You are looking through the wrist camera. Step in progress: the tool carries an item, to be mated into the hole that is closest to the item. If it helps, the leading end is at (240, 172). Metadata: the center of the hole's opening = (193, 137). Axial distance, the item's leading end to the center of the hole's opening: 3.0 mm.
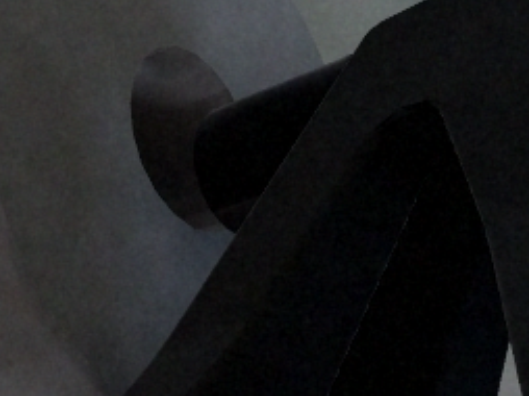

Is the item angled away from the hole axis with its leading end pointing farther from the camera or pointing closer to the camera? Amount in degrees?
4° farther

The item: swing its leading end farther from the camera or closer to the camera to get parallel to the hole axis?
closer

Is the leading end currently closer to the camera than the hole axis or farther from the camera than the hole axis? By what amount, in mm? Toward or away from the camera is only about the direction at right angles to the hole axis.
0.3 mm farther

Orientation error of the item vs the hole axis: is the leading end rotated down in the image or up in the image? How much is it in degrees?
1° down

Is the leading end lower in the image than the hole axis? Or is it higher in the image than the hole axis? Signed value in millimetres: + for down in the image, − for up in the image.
4.1

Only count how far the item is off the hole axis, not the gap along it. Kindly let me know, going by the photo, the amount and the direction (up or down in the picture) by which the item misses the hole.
Down, 4.1 mm

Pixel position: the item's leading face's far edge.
(277, 158)

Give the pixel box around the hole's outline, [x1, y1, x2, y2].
[130, 45, 251, 232]

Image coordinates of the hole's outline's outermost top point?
(162, 46)

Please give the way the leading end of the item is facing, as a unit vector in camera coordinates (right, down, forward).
[-0.78, 0.36, 0.51]

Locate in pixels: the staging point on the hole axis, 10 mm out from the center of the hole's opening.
(289, 102)

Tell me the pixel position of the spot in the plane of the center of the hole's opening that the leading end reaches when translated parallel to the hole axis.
(211, 182)

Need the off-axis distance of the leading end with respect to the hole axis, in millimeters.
4.1
